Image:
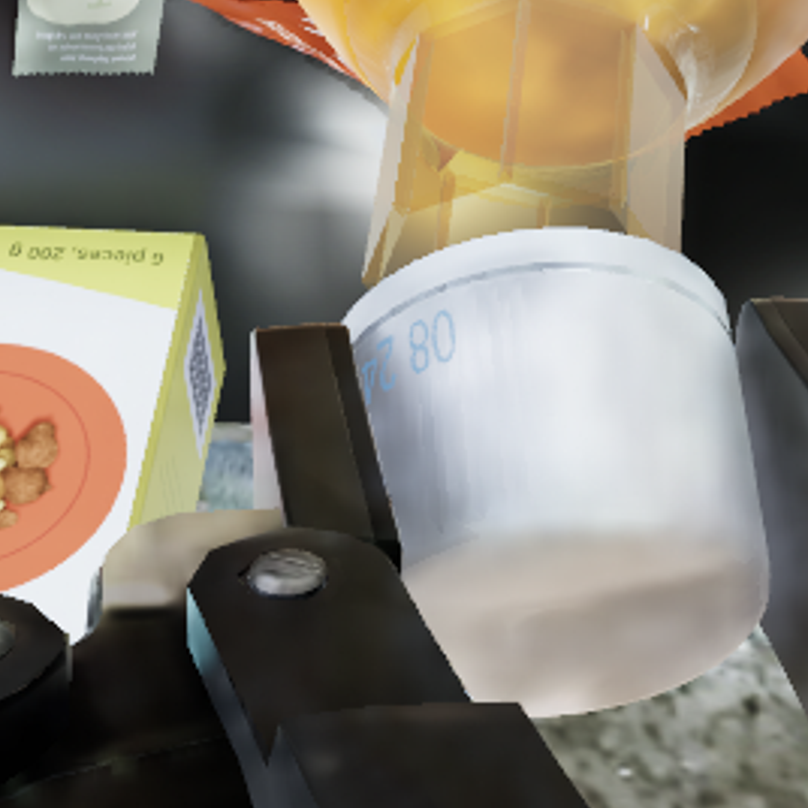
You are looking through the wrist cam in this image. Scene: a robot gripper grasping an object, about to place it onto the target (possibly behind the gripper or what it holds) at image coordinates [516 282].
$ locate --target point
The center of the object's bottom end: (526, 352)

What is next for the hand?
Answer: Swing the object's rear end 10 degrees to the left and 4 degrees nearer to the camera, pivoting on its leading end. Shift the object 1.2 mm to the left and 3.9 mm further from the camera. Then push it straight on.
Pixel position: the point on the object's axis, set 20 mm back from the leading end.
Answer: (556, 576)
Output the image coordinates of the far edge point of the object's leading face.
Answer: (515, 462)
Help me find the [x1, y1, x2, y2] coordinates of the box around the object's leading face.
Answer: [328, 228, 727, 460]
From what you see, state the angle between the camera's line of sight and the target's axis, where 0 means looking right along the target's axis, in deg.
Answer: 48 degrees
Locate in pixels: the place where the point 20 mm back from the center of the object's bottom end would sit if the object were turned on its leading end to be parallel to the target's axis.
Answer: (510, 564)
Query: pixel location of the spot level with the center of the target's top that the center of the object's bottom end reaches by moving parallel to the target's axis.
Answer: (534, 251)
